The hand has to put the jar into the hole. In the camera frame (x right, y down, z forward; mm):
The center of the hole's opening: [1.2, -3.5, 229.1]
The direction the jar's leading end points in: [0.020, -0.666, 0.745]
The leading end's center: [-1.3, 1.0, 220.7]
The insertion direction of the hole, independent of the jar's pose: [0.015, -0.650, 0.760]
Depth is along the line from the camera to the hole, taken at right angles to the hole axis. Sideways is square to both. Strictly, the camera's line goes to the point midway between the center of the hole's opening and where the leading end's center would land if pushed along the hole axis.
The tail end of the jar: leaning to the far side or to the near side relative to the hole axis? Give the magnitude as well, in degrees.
far side, 1°

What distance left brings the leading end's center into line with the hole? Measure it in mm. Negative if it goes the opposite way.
-2

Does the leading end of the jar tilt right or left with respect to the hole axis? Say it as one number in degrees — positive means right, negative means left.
0

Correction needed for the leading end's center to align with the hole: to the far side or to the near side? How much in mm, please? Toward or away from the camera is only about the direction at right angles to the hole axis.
far side, 2 mm
